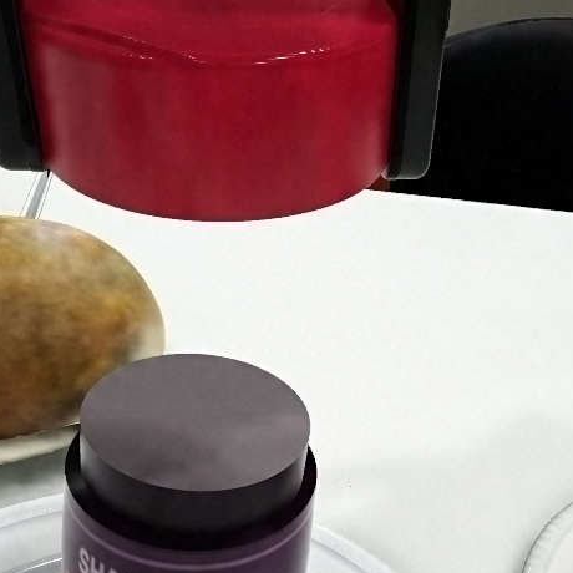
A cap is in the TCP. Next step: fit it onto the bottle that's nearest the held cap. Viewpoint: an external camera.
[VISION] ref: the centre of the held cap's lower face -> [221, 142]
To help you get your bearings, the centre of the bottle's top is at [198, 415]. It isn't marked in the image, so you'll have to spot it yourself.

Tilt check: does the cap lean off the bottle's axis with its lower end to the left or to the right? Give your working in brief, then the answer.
Lower end at [221, 142]
10 mm back along its center line: [218, 74]
If it were straight, that would be at [226, 73]
The difference has a component of 8.1 px to the left
At about 7.34 px/mm, that's 8.1 / 7.34 = 1.1 mm
Its rear end leans asin(1.1 / 10) = 6° that way, so its lower end points to the right
Answer: Right

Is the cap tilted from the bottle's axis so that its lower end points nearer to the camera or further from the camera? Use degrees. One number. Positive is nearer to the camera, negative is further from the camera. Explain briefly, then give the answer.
If it were straight, the cap would be seen about 70° from end-on
It's seen about 67° from end-on
Its rear end leans 70 - 67 = 3° nearer to the camera, so its lower end points further from the camera
Answer: -3

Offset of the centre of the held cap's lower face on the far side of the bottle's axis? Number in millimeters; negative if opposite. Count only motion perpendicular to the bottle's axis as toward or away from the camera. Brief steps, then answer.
Lower end at [221, 142], bottle at [198, 415]
Gap along the axis ≈ 54.5 mm
Pushed straight on, it lands at [200, 433]
Its miss has a component of 18.6 px nearer to the camera
Scale that way ≈ 3.32 px/mm
Offset = 18.6 / 3.32 = 5.6 mm
Answer: -5.6

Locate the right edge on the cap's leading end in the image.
[388, 147]

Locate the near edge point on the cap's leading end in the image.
[217, 223]

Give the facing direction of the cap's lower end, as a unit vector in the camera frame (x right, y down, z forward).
[-0.08, 0.77, 0.63]

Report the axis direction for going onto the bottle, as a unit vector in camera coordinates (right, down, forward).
[-0.18, 0.81, 0.56]

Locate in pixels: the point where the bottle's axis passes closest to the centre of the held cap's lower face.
[219, 129]
